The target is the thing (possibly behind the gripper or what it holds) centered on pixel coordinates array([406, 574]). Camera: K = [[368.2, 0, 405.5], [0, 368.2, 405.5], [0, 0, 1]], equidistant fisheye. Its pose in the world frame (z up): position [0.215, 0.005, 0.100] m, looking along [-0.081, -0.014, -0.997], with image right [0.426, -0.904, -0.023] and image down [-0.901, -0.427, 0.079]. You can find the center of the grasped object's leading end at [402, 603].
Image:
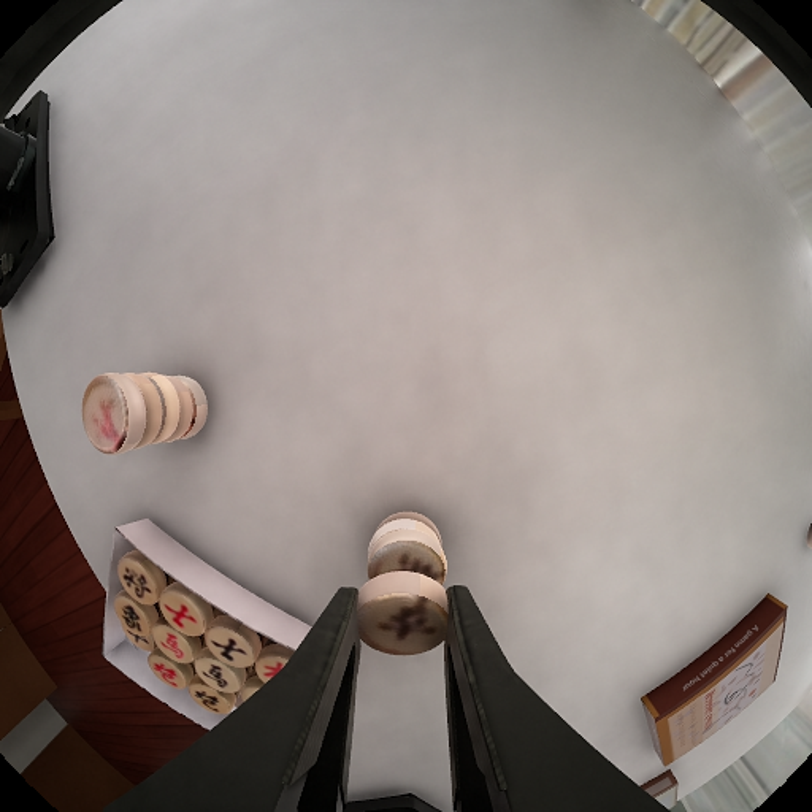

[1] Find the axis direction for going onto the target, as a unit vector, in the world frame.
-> [0.00, 0.00, -1.00]

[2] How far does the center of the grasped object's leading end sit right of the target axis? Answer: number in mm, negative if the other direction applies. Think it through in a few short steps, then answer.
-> Leading end at [402, 603], target at [406, 574]
Gap along the axis ≈ 18.9 mm
Pushed straight on, it lands at [404, 570]
Its miss has a component of 2.2 px left
Scale that way ≈ 3.08 px/mm
Offset = 2.2 / 3.08 = 0.7 mm
Final answer: -0.7

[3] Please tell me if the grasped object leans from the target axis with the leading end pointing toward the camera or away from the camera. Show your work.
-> Leading end at [402, 603]
10 mm back along its center line: [402, 628]
If it were straight, that would be at [401, 624]
The difference has a component of 4.2 px away from the camera
At about 2.87 px/mm, that's 4.2 / 2.87 = 1.5 mm
Its rear end leans asin(1.5 / 10) = 9° that way, so its leading end points toward the camera
Final answer: Toward

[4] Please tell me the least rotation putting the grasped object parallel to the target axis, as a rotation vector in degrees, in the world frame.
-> [-4, 7, 0]

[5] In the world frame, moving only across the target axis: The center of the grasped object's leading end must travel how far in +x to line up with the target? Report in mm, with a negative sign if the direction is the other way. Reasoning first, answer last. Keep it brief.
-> Move right ≈ 0.7 mm, along [0.39, -0.92, 0.00]
Move away from the camera ≈ 1.5 mm, along [-0.92, -0.39, 0.00]
x: 0.7 × 0.39 + 1.5 × -0.92 = -1.1 mm
Final answer: -1.1

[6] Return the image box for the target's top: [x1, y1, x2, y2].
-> [367, 540, 446, 605]

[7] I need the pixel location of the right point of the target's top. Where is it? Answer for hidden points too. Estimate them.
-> [446, 575]

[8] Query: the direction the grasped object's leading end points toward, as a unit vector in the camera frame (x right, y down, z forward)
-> [0.01, -0.23, 0.97]

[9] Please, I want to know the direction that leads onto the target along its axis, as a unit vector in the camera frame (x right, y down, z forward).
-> [0.02, -0.08, 1.00]

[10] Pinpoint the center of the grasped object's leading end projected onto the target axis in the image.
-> [405, 607]
